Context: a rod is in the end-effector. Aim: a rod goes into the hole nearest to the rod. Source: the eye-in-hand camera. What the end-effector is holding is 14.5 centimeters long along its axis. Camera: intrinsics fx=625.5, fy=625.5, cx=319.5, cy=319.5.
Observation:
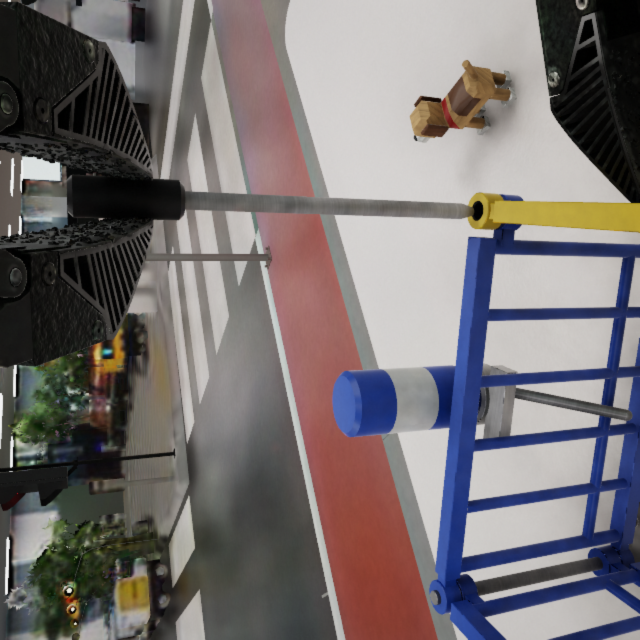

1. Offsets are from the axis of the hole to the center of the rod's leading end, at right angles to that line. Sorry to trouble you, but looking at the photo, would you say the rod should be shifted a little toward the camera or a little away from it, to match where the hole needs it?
toward
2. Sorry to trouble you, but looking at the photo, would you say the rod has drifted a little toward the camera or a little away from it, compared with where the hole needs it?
away
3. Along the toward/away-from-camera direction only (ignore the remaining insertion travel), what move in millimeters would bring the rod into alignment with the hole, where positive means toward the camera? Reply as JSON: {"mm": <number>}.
{"mm": 2}
